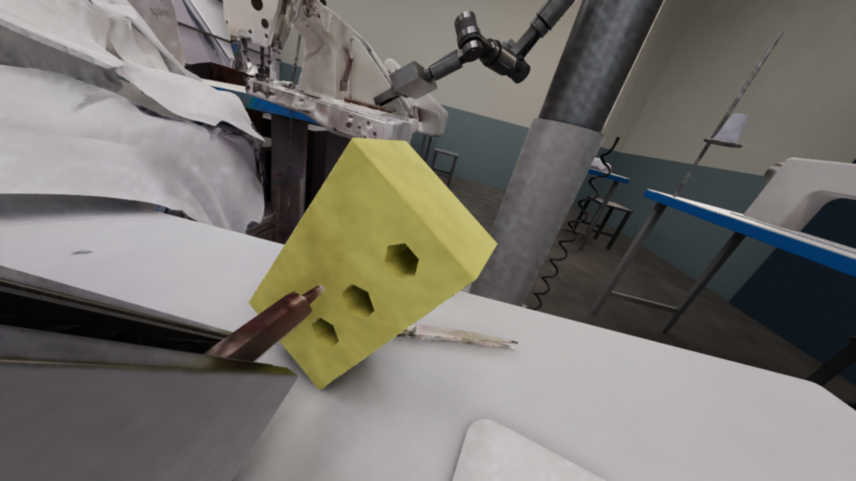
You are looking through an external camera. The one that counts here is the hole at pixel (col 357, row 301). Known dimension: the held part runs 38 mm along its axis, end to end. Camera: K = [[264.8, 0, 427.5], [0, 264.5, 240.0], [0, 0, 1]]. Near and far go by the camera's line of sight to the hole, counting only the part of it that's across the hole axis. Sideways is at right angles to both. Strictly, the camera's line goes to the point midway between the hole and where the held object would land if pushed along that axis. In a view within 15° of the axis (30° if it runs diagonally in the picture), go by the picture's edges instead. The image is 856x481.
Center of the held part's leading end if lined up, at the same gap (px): (347,309)
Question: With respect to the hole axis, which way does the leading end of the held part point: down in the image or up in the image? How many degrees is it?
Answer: 6 degrees up
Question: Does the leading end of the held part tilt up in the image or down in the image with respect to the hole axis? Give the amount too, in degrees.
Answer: 6 degrees up
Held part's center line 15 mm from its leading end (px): (272,325)
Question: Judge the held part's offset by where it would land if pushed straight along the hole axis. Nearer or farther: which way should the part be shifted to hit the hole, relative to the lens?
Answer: Nearer
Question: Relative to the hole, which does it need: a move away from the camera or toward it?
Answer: toward
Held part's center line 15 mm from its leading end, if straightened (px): (271,317)
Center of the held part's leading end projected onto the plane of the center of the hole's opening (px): (332,281)
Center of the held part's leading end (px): (321,288)
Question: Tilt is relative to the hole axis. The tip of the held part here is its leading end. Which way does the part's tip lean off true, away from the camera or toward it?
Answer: Toward
